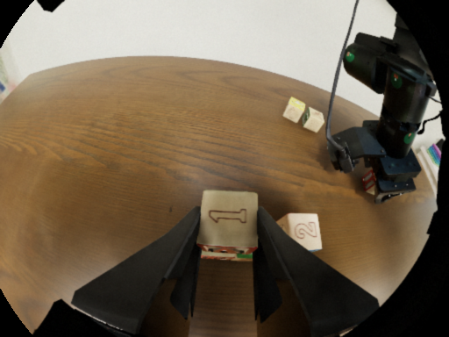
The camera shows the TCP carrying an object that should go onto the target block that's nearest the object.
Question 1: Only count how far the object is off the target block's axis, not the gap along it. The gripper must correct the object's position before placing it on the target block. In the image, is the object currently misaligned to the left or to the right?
To the right
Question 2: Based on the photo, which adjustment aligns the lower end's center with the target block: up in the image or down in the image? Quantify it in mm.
0 mm
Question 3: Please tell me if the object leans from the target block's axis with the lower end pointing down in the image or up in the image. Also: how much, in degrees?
0 deg
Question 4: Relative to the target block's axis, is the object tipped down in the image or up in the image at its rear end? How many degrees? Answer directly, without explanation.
0 deg
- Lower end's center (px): (228,230)
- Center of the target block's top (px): (218,238)
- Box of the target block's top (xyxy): [199, 219, 236, 257]
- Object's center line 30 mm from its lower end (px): (229,217)
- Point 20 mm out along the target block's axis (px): (222,233)
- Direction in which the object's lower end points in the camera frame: [0.00, 0.55, 0.83]
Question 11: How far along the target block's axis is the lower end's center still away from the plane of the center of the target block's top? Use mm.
Can't tell exactly from nearly end-on: probably 17 to 33 mm. A look from the side would settle it.
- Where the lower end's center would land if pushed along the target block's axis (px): (221,239)
